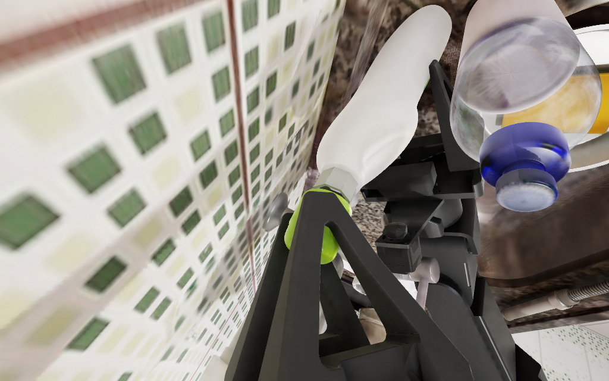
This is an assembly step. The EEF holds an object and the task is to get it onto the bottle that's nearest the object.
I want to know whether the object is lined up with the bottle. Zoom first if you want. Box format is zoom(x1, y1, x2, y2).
zoom(290, 150, 390, 250)
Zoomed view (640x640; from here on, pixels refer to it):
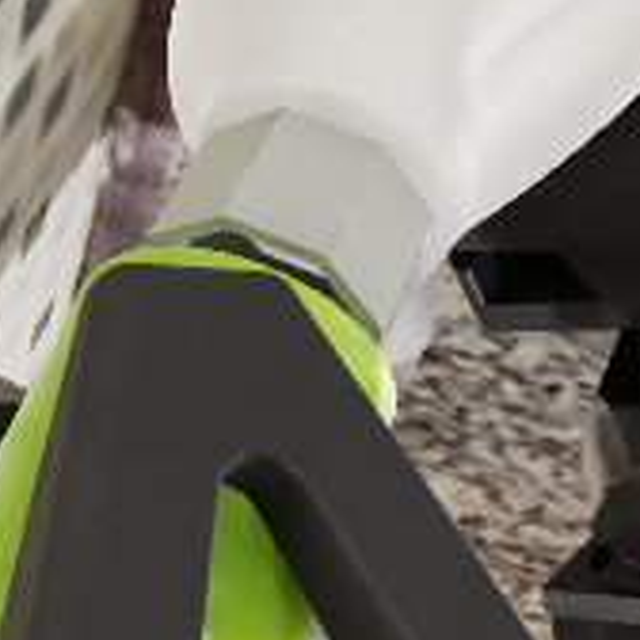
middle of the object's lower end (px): (235, 353)
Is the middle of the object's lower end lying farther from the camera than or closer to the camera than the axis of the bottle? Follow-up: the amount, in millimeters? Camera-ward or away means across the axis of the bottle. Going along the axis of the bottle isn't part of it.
1.7 mm farther
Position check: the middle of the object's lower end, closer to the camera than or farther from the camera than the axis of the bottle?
farther
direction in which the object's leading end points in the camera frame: [0.39, -0.74, 0.56]
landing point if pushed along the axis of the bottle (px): (250, 324)
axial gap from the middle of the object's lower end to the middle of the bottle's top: 3.1 mm
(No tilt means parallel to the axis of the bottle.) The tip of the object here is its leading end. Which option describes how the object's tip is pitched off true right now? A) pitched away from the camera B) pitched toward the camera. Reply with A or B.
B
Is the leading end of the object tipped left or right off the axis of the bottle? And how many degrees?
3.5° left
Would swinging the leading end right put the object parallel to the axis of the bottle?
yes
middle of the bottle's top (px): (255, 313)
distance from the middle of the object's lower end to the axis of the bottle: 1.7 mm
